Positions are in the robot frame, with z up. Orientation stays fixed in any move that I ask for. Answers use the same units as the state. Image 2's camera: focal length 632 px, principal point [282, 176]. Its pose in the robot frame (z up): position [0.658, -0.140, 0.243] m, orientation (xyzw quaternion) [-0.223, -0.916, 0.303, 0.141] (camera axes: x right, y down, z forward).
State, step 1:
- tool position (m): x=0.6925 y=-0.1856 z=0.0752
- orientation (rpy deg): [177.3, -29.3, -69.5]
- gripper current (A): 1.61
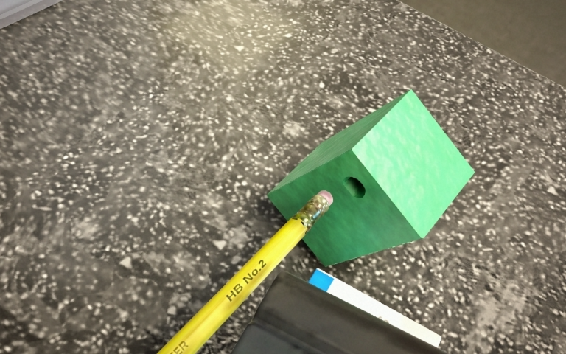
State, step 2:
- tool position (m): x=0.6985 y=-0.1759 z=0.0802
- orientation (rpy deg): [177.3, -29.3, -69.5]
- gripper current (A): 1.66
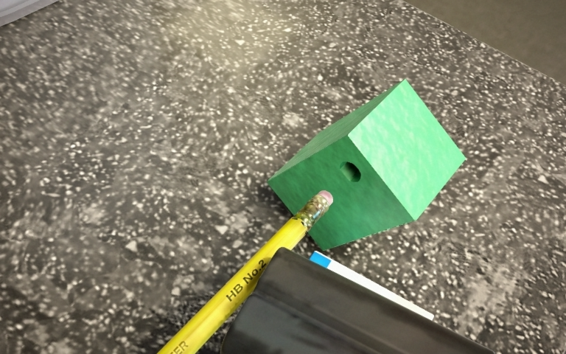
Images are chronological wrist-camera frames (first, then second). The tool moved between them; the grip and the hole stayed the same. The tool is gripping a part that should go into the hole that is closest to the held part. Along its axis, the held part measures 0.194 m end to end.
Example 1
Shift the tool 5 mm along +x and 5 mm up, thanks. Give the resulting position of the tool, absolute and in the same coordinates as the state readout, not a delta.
x=0.7035 y=-0.1759 z=0.0852
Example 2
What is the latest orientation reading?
[177.3, -29.3, -69.5]
